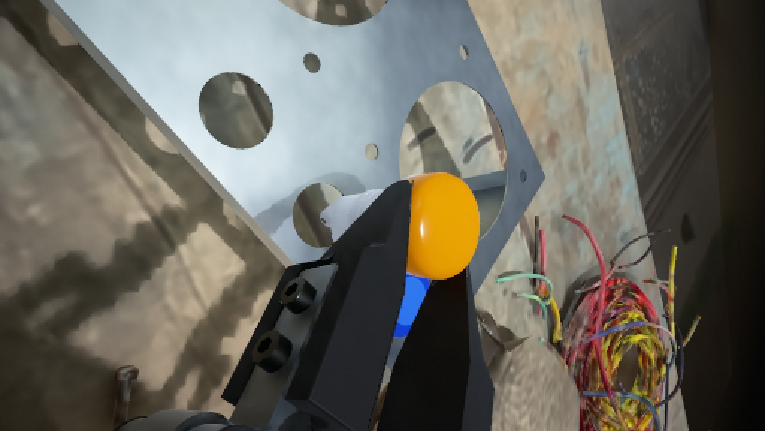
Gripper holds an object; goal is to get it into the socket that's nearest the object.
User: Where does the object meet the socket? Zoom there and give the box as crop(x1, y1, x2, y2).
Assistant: crop(270, 120, 470, 320)
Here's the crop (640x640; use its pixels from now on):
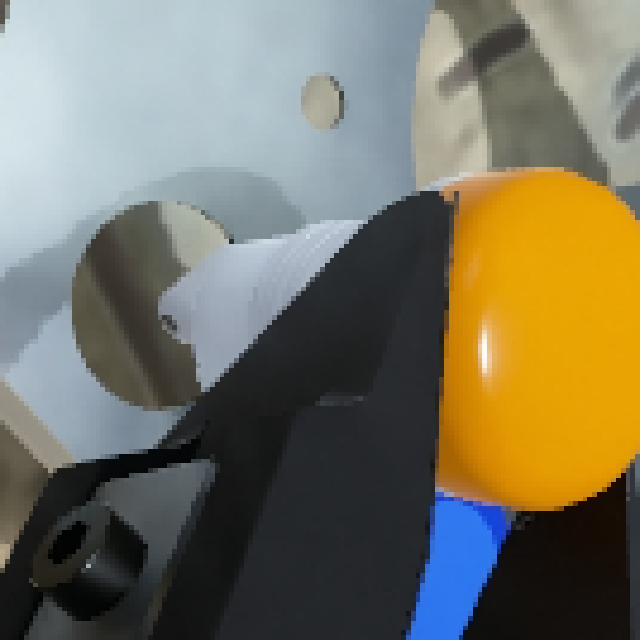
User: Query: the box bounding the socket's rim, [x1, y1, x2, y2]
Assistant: [70, 200, 251, 410]
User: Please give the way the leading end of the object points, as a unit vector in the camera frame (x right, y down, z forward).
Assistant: [-0.66, -0.01, 0.75]
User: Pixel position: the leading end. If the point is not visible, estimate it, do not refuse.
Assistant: (214, 325)
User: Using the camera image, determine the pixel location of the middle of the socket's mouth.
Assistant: (165, 305)
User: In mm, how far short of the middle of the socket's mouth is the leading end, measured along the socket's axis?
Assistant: 0.4 mm
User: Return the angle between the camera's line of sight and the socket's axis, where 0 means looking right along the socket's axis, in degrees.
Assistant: 32
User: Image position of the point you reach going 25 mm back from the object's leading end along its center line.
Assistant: (372, 331)
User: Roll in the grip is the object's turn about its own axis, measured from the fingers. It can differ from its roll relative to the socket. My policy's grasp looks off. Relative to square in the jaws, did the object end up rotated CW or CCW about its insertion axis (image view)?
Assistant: CW
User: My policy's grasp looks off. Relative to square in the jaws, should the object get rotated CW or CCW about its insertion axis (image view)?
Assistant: CCW
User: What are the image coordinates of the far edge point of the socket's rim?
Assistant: (251, 309)
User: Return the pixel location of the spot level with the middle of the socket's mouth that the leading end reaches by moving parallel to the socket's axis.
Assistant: (212, 325)
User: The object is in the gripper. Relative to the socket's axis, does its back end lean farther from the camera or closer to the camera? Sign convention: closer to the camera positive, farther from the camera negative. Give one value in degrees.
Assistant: -1
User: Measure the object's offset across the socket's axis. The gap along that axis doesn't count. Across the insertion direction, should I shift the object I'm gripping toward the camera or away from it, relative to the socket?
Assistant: I should shift it toward the camera.
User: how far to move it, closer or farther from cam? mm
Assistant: closer, 5.8 mm
